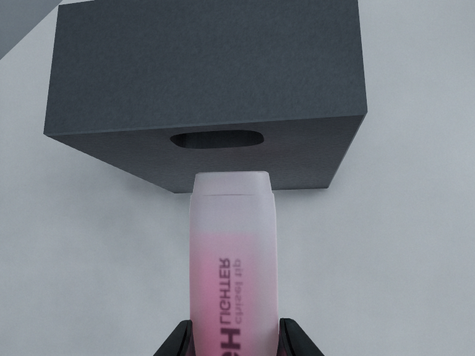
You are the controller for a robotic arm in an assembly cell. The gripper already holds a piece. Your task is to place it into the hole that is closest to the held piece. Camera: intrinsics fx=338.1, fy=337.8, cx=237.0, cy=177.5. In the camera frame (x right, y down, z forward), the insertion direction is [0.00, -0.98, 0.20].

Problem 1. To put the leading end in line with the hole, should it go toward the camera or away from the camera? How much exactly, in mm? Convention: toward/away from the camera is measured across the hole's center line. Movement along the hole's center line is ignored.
toward, 0.2 mm
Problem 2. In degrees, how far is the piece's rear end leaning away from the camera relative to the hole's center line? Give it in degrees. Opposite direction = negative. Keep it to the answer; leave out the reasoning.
11
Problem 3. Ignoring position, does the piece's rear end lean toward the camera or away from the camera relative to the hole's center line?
away
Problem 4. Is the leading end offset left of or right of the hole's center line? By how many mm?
right, 4.2 mm
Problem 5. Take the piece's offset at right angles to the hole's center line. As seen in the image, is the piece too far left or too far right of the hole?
Too far right
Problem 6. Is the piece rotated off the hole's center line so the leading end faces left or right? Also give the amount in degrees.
left, 1°
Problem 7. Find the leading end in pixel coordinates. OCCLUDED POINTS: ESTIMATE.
(232, 171)
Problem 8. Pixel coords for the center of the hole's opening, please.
(217, 140)
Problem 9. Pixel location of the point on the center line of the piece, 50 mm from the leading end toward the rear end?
(234, 351)
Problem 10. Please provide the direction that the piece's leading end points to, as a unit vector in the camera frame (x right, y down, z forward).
[-0.02, -1.00, 0.01]
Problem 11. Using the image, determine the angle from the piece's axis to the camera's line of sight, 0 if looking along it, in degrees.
88°
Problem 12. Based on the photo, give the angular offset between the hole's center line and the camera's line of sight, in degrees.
72°
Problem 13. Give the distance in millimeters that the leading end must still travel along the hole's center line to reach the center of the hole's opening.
9.2 mm
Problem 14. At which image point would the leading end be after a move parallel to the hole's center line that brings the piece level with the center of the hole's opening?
(232, 140)
